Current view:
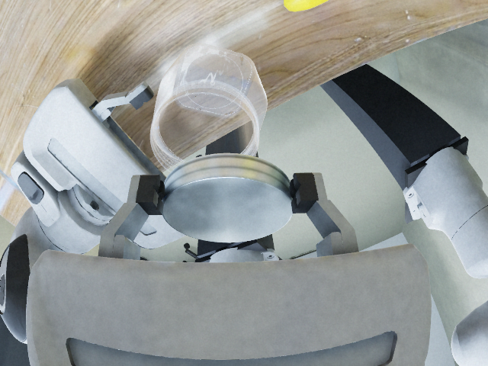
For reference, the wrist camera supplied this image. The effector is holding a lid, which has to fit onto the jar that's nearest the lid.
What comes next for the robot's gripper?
Swing the lid's tail end 10° to the near side, pivoting on its leading end. Move the lid 17.2 mm left and 20.7 mm to the near side. Then push it straight on.
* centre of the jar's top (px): (203, 143)
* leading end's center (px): (227, 197)
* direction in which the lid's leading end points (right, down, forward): [-0.04, -0.80, 0.60]
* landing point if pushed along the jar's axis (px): (226, 167)
